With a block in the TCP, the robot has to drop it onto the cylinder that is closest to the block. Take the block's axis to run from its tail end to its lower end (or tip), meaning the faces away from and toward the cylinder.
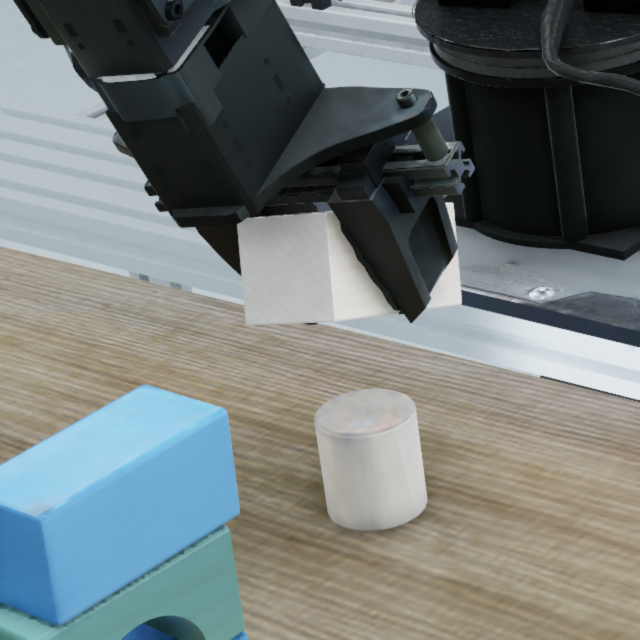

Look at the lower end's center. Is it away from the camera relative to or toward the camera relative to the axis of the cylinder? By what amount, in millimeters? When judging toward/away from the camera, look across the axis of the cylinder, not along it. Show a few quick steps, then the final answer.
Lower end at (356, 314), cylinder at (364, 411)
Gap along the axis ≈ 30.8 mm
Pushed straight on, it lands at (369, 413)
Its miss has a component of 2.3 px toward the camera
Scale that way ≈ 1.63 px/mm
Offset = 2.3 / 1.63 = 1.4 mm
Answer: Toward, 1.4 mm
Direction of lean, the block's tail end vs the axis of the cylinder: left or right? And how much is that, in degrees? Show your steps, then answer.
Lower end at (356, 314)
10 mm back along its center line: (353, 278)
If it were straight, that would be at (352, 282)
The difference has a component of 2.3 px right
At about 3.63 px/mm, that's 2.3 / 3.63 = 0.6 mm
Its tail end leans asin(0.6 / 10) = 3° that way, so its lower end points left
Answer: Right, 3 degrees
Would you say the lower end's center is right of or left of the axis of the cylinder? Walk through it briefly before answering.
Lower end at (356, 314), cylinder at (364, 411)
Gap along the axis ≈ 30.8 mm
Pushed straight on, it lands at (369, 413)
Its miss has a component of 5.0 px right
Scale that way ≈ 3.55 px/mm
Offset = 5.0 / 3.55 = 1.4 mm
Answer: Right
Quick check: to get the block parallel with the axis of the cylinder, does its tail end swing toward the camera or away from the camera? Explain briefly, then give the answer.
If it were straight, the block would be seen about 65° from end-on
It's seen about 87° from end-on
Its tail end leans 87 - 65 = 22° away from the camera, so its lower end points toward the camera
Answer: Toward
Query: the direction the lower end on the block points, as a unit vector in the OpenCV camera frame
[0.07, 1.00, 0.05]
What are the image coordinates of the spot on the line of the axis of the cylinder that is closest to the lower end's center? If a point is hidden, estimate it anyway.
(351, 313)
